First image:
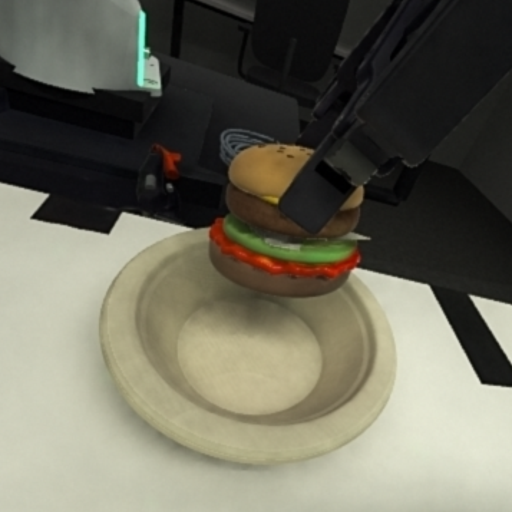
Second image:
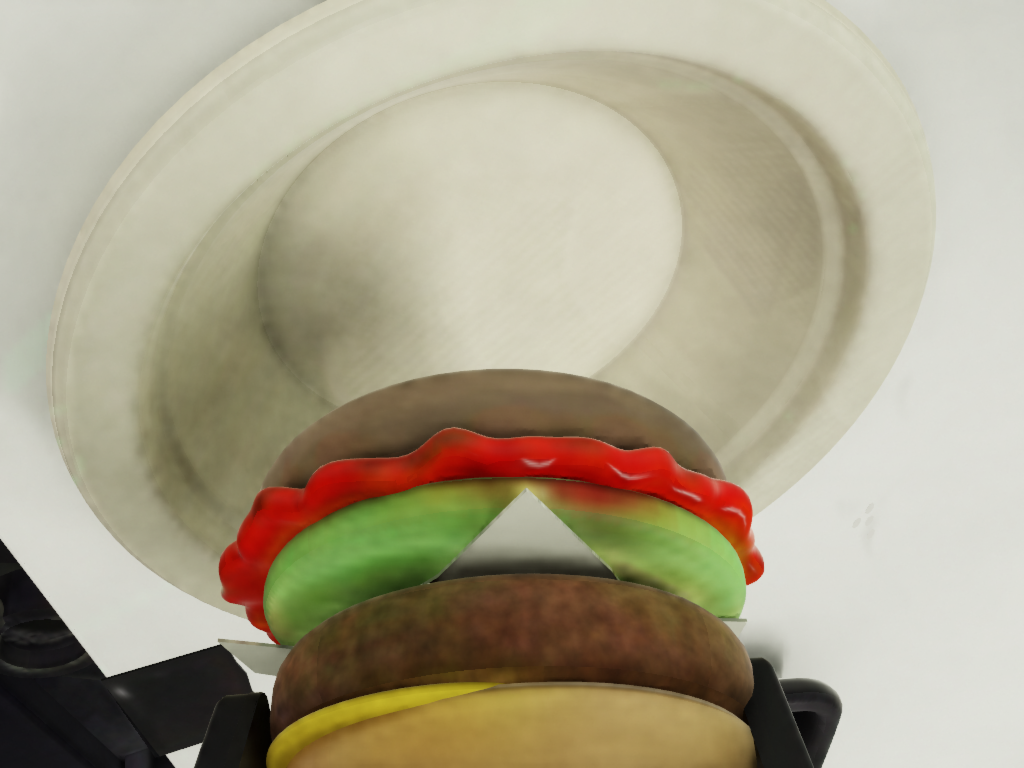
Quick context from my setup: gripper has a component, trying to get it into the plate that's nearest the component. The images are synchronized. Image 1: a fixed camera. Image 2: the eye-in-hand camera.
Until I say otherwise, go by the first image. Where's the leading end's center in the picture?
[279, 268]
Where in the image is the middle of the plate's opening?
[268, 312]
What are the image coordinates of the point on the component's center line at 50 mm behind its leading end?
[294, 176]
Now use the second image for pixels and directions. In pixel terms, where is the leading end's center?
[493, 493]
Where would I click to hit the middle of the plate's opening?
[537, 389]
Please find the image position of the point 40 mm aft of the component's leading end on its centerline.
[501, 739]
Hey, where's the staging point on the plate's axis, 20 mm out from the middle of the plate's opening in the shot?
[570, 471]
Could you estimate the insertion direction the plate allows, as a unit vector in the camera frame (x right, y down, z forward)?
[-0.26, -0.69, 0.68]
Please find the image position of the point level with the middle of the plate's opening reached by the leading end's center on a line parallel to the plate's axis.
[463, 403]
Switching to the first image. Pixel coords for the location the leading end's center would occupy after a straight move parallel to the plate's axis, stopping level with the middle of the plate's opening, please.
[270, 295]
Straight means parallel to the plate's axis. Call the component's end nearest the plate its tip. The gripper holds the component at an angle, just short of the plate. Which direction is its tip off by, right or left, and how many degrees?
Right, 9 degrees
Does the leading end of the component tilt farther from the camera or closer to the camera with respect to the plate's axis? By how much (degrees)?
closer, 12 degrees
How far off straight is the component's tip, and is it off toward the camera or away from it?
12°, toward the camera
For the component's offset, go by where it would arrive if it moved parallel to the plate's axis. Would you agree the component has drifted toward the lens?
No
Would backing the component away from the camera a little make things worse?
Yes
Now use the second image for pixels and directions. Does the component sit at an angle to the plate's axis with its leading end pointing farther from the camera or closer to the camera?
closer
